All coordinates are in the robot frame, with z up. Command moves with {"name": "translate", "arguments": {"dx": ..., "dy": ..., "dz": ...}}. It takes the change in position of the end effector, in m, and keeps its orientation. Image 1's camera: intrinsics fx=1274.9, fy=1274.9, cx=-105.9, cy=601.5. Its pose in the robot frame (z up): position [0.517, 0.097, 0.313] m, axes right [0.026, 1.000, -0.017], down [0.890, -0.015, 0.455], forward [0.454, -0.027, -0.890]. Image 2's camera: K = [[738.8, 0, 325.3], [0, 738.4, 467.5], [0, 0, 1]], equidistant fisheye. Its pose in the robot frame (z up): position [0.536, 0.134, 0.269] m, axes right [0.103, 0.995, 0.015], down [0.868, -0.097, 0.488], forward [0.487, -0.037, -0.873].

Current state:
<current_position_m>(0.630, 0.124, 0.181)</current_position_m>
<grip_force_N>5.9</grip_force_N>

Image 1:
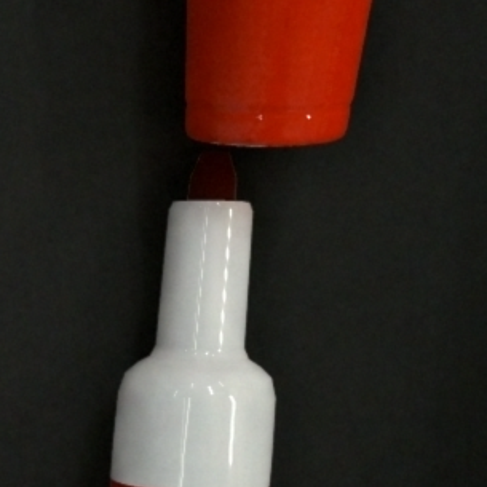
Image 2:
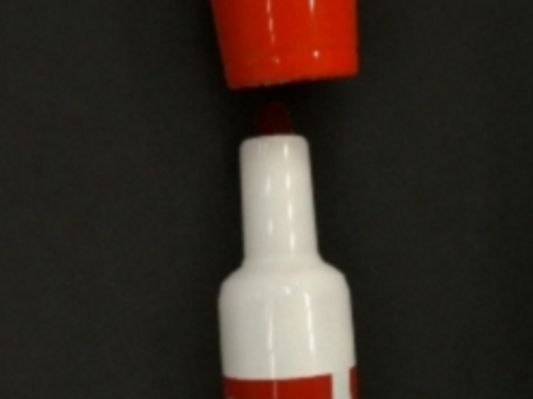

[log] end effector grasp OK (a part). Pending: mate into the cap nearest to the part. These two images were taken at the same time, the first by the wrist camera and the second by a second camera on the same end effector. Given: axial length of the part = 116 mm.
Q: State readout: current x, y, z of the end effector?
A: (0.630, 0.124, 0.181)
